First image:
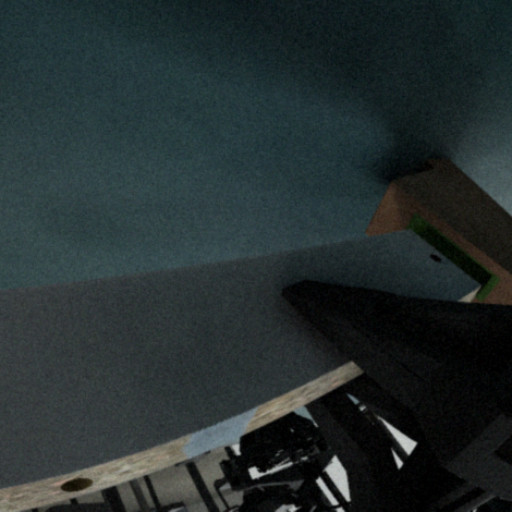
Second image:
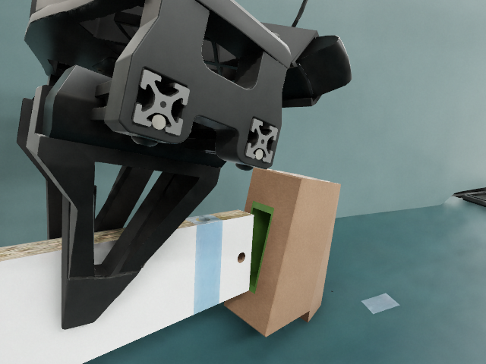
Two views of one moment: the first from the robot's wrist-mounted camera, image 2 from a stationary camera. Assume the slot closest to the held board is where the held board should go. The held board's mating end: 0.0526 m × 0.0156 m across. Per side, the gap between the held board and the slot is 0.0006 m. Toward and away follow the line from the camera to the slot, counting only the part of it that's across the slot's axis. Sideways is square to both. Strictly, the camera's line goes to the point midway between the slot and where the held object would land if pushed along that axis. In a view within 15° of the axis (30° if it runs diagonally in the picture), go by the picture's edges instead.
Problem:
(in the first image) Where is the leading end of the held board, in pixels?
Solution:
(438, 267)
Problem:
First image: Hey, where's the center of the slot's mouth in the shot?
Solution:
(448, 257)
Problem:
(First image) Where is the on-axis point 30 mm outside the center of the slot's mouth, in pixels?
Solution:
(425, 276)
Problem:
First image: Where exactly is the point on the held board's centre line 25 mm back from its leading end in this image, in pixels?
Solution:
(413, 276)
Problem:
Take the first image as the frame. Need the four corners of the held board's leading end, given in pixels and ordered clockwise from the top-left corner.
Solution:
(410, 228), (481, 285), (466, 306), (398, 250)
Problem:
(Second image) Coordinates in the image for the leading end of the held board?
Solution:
(243, 249)
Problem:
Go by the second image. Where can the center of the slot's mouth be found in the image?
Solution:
(253, 246)
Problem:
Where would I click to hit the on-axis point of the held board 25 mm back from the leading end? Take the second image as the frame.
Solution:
(213, 258)
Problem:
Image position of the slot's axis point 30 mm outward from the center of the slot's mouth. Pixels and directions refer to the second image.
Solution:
(224, 251)
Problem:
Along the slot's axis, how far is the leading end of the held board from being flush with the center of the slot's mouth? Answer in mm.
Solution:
13.2 mm
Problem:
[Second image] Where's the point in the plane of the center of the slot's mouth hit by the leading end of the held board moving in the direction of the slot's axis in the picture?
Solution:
(255, 247)
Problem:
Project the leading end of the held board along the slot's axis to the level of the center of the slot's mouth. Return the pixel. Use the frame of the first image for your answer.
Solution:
(447, 259)
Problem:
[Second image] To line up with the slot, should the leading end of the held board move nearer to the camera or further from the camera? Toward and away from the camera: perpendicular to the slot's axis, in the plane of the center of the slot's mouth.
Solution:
further
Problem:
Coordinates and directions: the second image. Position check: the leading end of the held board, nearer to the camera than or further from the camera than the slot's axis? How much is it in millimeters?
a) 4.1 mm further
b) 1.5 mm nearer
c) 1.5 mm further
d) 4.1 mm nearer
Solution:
b
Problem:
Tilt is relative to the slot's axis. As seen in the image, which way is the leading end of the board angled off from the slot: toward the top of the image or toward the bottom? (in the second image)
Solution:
top
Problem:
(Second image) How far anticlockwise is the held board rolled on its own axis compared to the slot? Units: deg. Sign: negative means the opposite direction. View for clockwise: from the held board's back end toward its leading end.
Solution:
+4
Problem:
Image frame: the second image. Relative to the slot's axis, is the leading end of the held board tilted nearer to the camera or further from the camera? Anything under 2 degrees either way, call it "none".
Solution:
nearer
